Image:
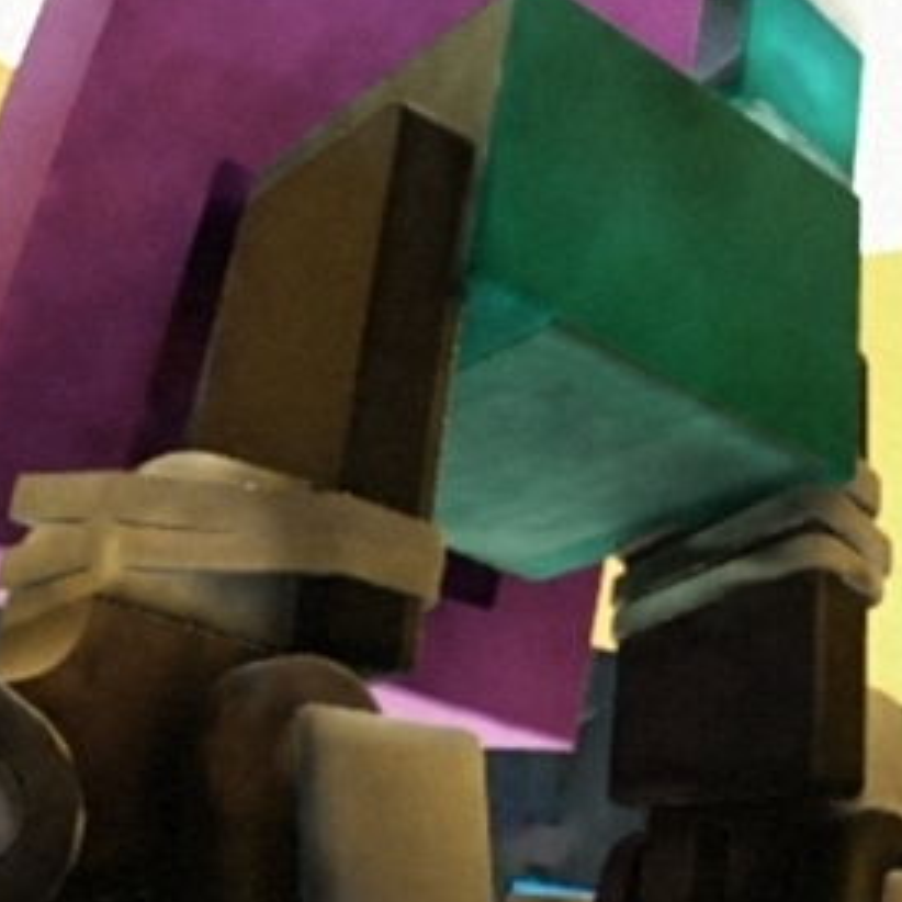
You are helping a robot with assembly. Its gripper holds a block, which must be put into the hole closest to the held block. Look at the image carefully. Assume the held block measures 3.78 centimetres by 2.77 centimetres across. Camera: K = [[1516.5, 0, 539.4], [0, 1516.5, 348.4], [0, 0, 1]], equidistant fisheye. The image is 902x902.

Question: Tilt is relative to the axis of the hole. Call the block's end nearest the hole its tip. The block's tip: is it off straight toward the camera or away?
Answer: Toward, by 2°.

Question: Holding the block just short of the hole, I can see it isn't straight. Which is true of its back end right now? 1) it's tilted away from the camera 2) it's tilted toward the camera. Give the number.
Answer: 1

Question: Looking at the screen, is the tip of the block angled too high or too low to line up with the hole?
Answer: Too low

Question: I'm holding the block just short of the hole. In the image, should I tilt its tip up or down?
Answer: Up

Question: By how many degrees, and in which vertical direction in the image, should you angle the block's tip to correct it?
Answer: 7° up

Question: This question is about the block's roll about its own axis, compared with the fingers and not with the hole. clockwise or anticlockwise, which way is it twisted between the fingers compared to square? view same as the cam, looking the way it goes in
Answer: clockwise

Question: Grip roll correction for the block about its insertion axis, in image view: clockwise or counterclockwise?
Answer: counterclockwise

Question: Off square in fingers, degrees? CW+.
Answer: +3°
